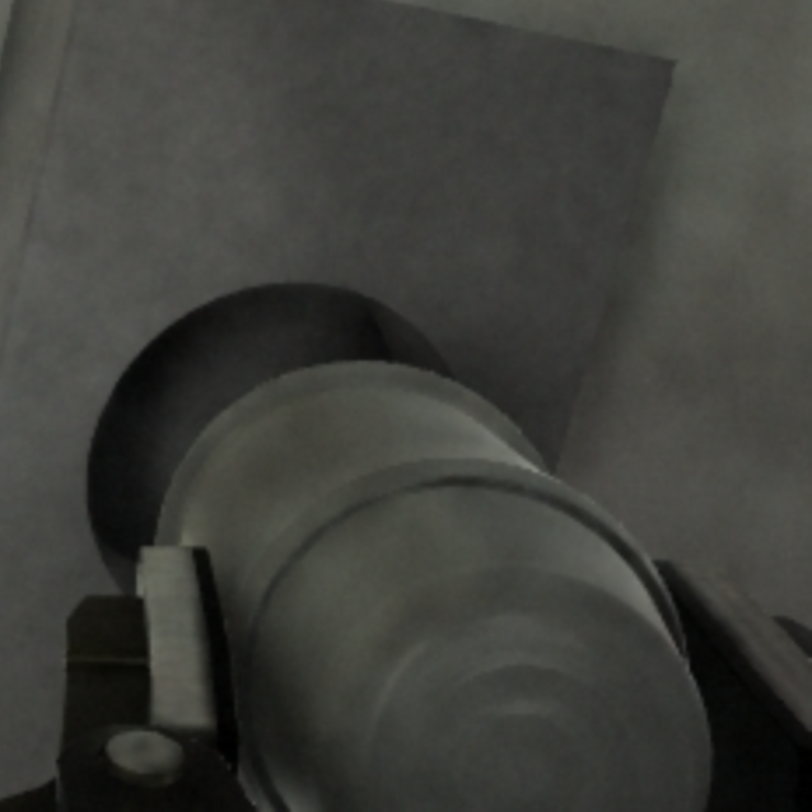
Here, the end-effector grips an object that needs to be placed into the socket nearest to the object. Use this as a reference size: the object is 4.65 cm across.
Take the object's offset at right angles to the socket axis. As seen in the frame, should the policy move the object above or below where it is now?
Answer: Above
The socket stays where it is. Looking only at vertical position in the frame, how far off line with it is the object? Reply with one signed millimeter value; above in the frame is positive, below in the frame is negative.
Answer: -6 mm
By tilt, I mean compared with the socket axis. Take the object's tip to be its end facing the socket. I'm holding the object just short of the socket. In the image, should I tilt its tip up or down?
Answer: Up
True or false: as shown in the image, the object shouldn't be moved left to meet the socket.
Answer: False
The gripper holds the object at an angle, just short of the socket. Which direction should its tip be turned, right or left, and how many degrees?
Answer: Left, 11 degrees
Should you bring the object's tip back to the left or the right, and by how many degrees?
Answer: The left, 11°
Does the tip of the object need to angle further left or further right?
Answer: Further left
